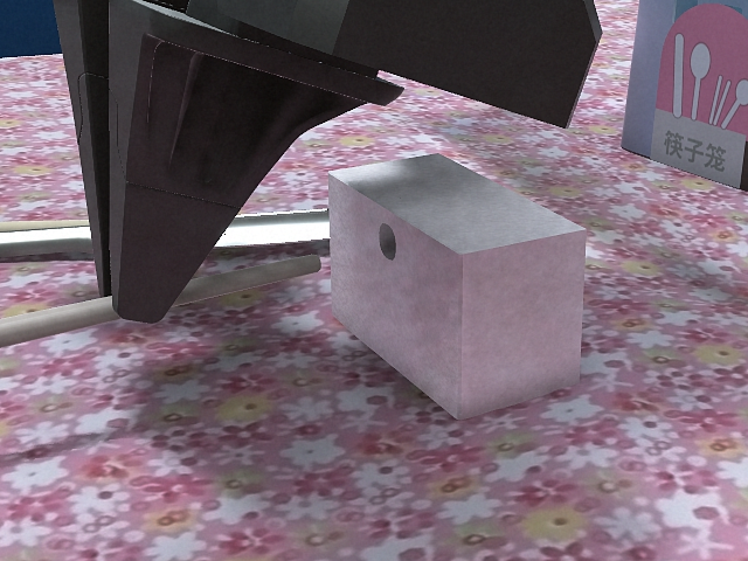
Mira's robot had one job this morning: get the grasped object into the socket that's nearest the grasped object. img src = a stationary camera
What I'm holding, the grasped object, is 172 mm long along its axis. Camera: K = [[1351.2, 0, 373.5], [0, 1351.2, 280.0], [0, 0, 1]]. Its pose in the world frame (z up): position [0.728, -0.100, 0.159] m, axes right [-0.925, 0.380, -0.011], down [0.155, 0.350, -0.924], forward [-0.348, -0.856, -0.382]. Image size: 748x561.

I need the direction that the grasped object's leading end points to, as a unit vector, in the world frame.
[-0.99, -0.13, 0.00]
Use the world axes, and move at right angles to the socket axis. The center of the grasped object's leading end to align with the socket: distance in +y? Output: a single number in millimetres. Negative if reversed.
2.3
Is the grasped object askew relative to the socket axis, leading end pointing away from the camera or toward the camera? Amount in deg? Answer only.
away, 3°
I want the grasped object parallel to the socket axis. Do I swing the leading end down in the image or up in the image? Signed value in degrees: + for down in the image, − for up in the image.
1
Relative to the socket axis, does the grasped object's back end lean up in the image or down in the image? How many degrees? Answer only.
down, 1°
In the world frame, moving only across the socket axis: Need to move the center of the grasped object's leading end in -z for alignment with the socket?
no
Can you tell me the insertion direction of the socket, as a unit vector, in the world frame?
[-1.00, -0.08, 0.00]
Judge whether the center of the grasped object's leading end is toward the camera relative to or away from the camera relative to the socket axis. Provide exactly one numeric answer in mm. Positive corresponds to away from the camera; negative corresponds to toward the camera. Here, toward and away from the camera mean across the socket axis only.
3.3
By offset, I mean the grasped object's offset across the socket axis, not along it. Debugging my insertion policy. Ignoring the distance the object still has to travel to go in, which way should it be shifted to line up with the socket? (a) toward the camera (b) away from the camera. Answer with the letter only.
a
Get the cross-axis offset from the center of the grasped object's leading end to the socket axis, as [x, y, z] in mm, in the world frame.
[-0.2, 2.3, 2.9]
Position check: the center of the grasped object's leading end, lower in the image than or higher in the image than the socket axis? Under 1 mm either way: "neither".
lower
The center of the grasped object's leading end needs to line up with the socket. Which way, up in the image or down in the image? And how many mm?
up, 1.8 mm
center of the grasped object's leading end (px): (317, 262)
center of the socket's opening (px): (387, 241)
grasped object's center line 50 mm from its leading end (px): (125, 305)
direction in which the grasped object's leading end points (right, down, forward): [0.87, -0.20, 0.46]
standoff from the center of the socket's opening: 18.3 mm
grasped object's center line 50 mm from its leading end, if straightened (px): (121, 300)
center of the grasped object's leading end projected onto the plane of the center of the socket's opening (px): (383, 249)
